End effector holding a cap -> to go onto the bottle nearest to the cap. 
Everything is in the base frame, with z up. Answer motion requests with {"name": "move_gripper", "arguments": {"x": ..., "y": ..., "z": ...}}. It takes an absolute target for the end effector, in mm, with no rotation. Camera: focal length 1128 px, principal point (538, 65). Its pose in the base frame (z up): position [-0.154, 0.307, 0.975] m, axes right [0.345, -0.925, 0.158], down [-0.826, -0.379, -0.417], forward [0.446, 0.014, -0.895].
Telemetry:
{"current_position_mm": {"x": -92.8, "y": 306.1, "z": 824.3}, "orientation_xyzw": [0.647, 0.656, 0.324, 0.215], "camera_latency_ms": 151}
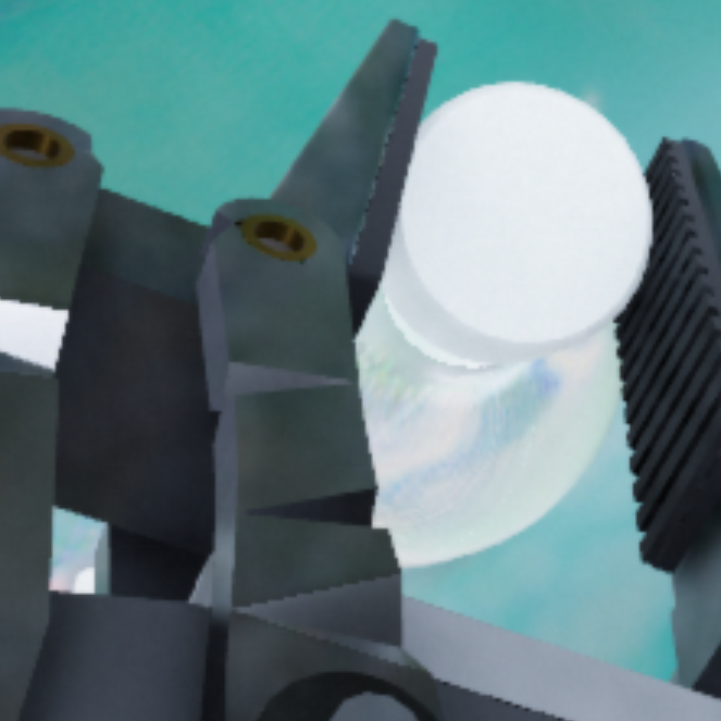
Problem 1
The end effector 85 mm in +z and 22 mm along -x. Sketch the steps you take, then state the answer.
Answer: Now at {"x": -92.8, "y": 306.1, "z": 824.3}
Move by {"x": -22.0, "y": 0.0, "z": 85.0}
x: -92.8 - 22.0 = -114.8
y: 306.1 + 0.0 = 306.1
z: 824.3 + 85.0 = 909.3
Answer: {"name": "move_gripper", "arguments": {"x": -114.8, "y": 306.1, "z": 909.3}}
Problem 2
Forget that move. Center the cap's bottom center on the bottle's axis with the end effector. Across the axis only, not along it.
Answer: {"name": "move_gripper", "arguments": {"x": -89.7, "y": 306.8, "z": 824.3}}
